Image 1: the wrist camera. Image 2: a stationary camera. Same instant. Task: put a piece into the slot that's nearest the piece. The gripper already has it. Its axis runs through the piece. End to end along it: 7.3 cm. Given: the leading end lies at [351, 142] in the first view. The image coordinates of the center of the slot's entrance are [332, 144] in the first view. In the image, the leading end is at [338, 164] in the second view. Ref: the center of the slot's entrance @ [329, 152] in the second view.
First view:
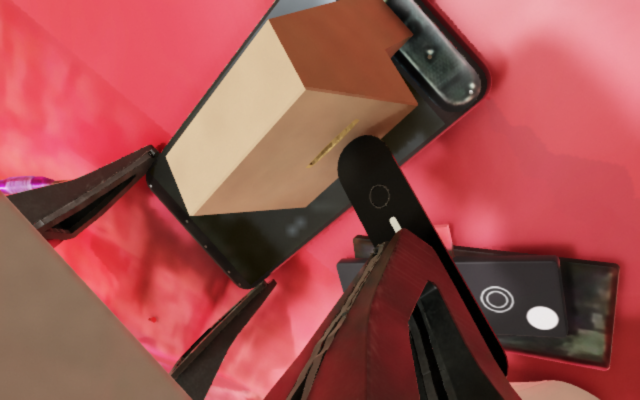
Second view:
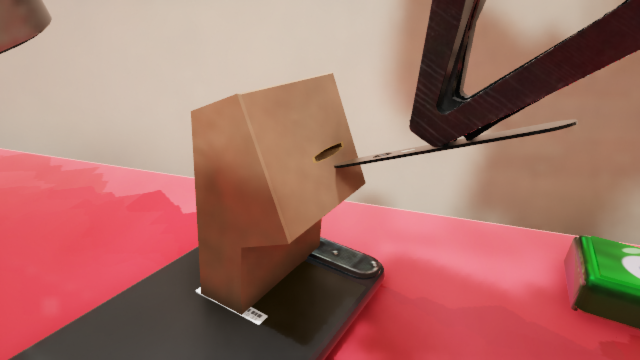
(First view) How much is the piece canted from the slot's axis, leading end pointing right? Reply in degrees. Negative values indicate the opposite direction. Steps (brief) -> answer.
Leading end at [351, 142]
20 mm back along its center line: [384, 203]
If it were straight, that would be at [384, 203]
The difference has a component of 0.0 px left
At about 3.79 px/mm, that's 0.0 / 3.79 = 0.0 mm
Its tail end leans asin(0.0 / 20) = 0° that way
Answer: 0
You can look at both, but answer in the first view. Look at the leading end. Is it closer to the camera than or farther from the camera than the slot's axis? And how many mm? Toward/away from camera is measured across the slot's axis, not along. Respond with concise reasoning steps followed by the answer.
The first view: leading end at [351, 142], slot at [332, 144]
The second view: leading end at [338, 164], slot at [329, 152]
Let g be the gap along the axis, d the offset away from the first view's camera, and s the offset to the right in the first view
s ≈ 5.0 mm
In the first view it looks 1.9 mm out along the axis: 0.91 g + 0.41 d - 0.01 s = 1.9
In the second view it looks 5.1 mm across the axis (down is positive): 0.91 d + 0.42 s = 5.1
Solving: g = 0.7 mm, d = 3.3 mm
Answer: farther, 3.3 mm
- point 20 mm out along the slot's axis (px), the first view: [365, 206]
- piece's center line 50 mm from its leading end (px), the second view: [483, 138]
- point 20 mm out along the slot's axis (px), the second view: [380, 140]
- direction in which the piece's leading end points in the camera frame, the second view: [-0.81, 0.13, 0.57]
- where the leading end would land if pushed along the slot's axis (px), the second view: [336, 165]
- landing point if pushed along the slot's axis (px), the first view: [350, 140]
